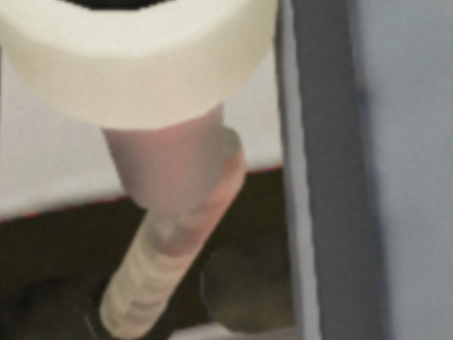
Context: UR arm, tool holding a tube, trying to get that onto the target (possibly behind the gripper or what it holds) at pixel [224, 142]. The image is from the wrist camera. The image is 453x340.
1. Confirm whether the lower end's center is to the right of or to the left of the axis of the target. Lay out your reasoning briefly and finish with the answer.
Lower end at [170, 160], target at [224, 142]
Gap along the axis ≈ 4.9 mm
Pushed straight on, it lands at [165, 170]
Its miss has a component of 58.8 px to the left
Scale that way ≈ 8.6 px/mm
Offset = 58.8 / 8.6 = 6.8 mm
Answer: left
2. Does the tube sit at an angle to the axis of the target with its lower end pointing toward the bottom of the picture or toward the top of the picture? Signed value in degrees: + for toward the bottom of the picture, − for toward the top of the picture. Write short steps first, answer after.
Lower end at [170, 160]
50 mm back along its center line: [147, 43]
If it were straight, that would be at [231, 25]
The difference has a component of 18.0 px toward the bottom of the picture
At about 11.63 px/mm, that's 18.0 / 11.63 = 1.5 mm
Its rear end leans asin(1.5 / 50) = 2° that way, so its lower end points toward the top of the picture
Answer: -2
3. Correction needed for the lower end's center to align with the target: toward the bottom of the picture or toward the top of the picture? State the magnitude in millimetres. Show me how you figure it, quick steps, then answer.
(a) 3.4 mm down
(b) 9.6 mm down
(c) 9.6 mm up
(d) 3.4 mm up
Lower end at [170, 160], target at [224, 142]
Gap along the axis ≈ 4.9 mm
Pushed straight on, it lands at [165, 170]
Its miss has a component of 29.1 px toward the bottom of the picture
Scale that way ≈ 8.57 px/mm
Offset = 29.1 / 8.57 = 3.4 mm
Answer: d
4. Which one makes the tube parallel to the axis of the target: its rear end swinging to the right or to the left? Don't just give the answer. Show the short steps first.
Lower end at [170, 160]
50 mm back along its center line: [147, 43]
If it were straight, that would be at [231, 25]
The difference has a component of 83.0 px to the left
At about 12.04 px/mm, that's 83.0 / 12.04 = 6.9 mm
Its rear end leans asin(6.9 / 50) = 8° that way, so its lower end points to the right
Answer: right
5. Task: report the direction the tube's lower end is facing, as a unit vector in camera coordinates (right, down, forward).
[0.04, 0.36, 0.93]
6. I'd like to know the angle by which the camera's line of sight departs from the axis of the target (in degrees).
15°
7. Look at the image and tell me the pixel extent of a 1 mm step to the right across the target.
8.5
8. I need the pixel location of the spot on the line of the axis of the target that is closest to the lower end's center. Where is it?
[230, 132]
